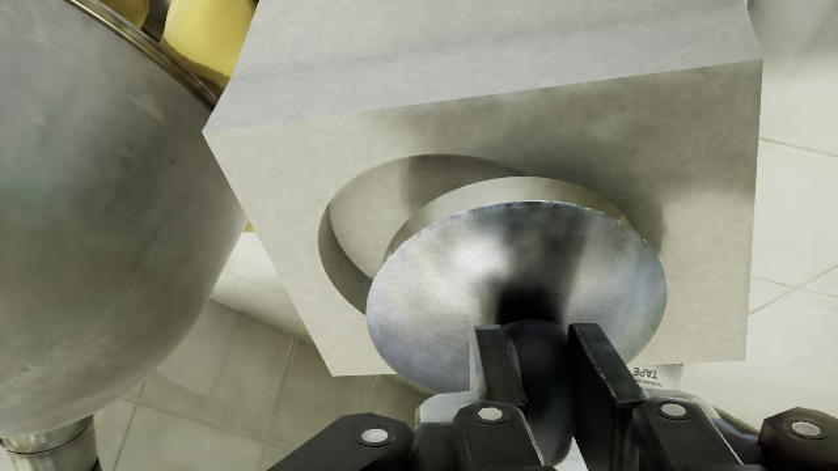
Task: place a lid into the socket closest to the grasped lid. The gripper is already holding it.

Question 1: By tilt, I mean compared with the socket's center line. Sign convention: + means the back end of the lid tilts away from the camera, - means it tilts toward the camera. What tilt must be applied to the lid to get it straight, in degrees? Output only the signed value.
+3
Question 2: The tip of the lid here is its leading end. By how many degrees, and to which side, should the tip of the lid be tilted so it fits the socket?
9° to the right
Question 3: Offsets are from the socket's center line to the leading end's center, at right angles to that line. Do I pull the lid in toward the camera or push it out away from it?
Push it out away from the camera, 13.3 mm.
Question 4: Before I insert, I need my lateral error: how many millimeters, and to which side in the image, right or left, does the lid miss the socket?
16.1 mm, right
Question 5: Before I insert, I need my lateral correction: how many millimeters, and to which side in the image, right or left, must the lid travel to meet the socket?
16.1 mm, left
